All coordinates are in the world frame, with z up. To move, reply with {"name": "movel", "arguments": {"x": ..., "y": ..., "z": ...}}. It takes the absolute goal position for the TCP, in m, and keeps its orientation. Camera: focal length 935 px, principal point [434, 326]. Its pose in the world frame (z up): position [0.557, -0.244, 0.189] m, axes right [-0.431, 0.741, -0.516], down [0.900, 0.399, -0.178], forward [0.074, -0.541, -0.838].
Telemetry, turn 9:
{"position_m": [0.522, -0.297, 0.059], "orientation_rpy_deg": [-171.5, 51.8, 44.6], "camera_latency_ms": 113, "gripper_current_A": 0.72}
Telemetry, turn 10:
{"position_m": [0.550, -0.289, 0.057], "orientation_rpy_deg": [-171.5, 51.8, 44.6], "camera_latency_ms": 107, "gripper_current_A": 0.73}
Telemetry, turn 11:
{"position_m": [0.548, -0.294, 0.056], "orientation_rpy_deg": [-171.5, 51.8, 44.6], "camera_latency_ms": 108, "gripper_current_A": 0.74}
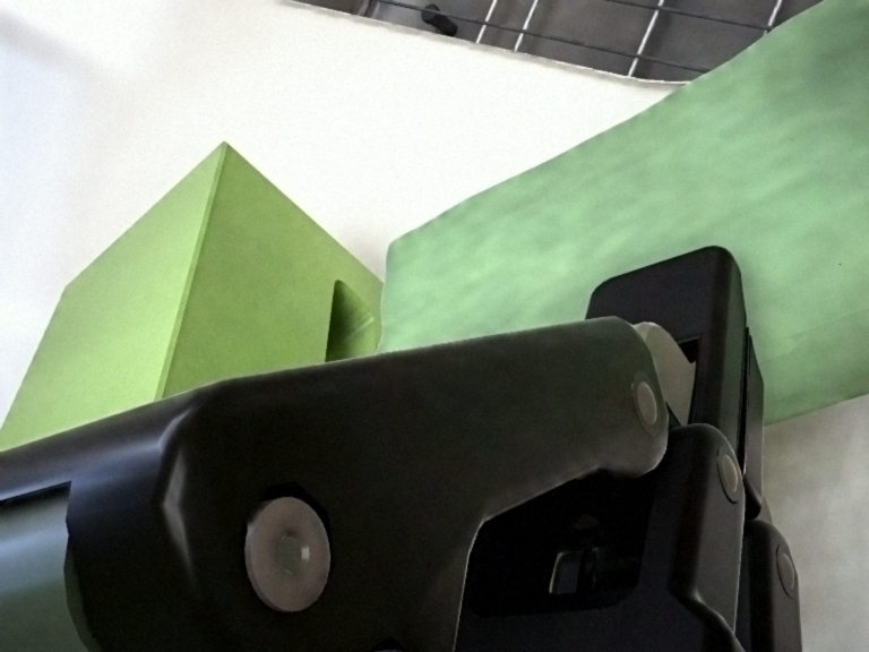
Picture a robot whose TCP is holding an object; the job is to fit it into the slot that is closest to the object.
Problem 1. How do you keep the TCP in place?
{"name": "movel", "arguments": {"x": 0.548, "y": -0.294, "z": 0.056}}
